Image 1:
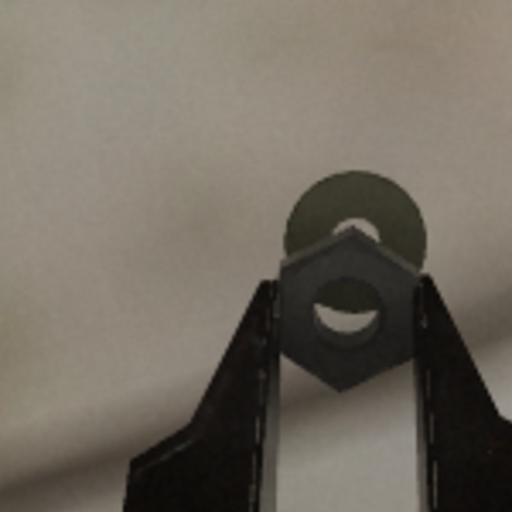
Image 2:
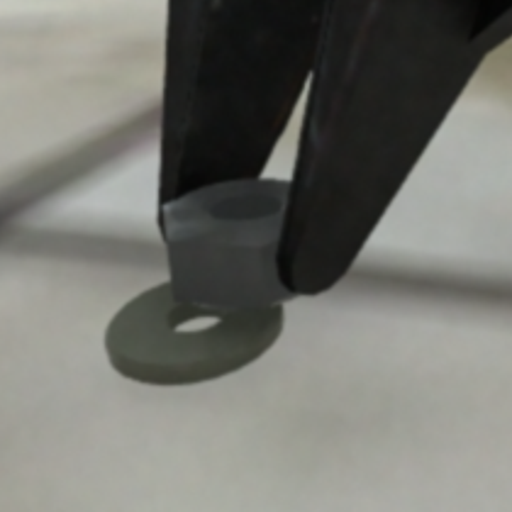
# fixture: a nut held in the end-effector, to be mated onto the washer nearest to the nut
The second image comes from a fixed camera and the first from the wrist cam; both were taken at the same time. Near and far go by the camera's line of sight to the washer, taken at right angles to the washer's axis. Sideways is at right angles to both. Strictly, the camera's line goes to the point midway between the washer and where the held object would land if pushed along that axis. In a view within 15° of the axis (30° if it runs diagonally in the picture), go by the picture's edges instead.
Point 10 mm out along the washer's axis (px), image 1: [352, 252]
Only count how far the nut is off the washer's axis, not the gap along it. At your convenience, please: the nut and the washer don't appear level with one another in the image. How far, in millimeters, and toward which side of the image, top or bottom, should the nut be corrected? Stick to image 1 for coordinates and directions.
Toward the top, 6 mm
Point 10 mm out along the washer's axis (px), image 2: [182, 222]
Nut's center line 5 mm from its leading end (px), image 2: [248, 231]
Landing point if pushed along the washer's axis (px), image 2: [253, 287]
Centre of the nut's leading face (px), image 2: [252, 275]
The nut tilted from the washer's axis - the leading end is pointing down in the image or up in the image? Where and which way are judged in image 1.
Up
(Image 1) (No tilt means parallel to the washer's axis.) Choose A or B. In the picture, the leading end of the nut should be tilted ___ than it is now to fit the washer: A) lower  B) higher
A
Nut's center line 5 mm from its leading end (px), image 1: [346, 310]
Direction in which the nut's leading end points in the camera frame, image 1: [0.16, -0.06, 0.99]
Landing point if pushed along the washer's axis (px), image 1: [347, 299]
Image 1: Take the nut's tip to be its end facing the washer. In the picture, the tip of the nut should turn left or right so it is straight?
right
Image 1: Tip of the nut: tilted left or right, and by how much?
Left by 2°
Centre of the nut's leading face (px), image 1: [346, 300]
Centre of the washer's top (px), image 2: [196, 314]
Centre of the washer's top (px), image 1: [355, 243]
